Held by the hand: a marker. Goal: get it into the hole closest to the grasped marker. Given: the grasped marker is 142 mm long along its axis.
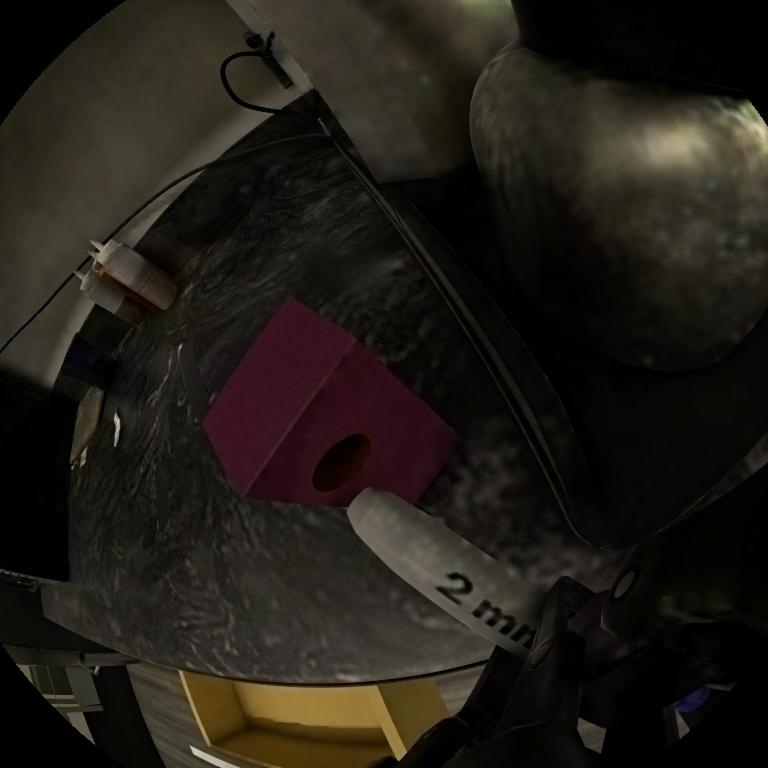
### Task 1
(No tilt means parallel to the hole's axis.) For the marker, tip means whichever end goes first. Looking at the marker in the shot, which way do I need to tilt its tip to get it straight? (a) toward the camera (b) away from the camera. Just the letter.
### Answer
b
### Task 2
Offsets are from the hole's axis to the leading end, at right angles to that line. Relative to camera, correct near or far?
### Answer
Near
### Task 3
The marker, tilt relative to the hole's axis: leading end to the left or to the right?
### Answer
Left
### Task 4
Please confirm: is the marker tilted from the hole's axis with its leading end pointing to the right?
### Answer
No
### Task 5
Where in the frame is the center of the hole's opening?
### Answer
[343, 464]
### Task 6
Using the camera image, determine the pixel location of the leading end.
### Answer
[358, 500]
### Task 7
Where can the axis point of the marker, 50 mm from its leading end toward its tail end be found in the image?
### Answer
[500, 602]
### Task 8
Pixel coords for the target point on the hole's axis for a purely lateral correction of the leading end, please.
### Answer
[362, 483]
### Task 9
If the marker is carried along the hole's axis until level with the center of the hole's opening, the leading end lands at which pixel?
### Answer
[339, 481]
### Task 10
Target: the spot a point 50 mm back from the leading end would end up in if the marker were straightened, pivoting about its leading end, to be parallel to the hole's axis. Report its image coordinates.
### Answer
[490, 620]
